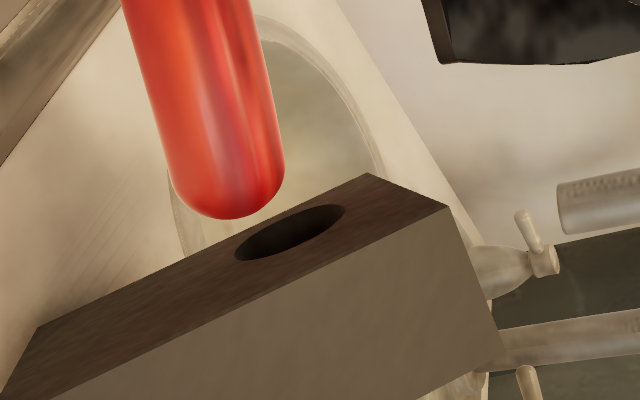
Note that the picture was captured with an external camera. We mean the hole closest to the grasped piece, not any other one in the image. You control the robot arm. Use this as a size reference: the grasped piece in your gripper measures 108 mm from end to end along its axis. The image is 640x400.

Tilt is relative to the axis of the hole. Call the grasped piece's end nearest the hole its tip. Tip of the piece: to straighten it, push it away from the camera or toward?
Toward
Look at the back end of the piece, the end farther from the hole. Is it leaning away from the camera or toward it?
Toward it
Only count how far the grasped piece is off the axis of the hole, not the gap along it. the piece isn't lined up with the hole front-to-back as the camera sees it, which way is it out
back, away from the camera
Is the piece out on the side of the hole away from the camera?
Yes
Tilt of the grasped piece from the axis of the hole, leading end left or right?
left
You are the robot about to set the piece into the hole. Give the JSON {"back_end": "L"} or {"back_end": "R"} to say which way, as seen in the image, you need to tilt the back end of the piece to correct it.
{"back_end": "L"}
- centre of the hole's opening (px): x=289, y=230
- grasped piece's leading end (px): x=243, y=214
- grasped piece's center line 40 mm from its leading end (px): x=191, y=41
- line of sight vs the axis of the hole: 76°
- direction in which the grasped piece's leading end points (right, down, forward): [0.24, 0.92, 0.30]
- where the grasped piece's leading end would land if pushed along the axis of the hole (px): x=254, y=239
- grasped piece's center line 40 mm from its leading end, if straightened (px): x=166, y=49
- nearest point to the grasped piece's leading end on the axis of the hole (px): x=278, y=205
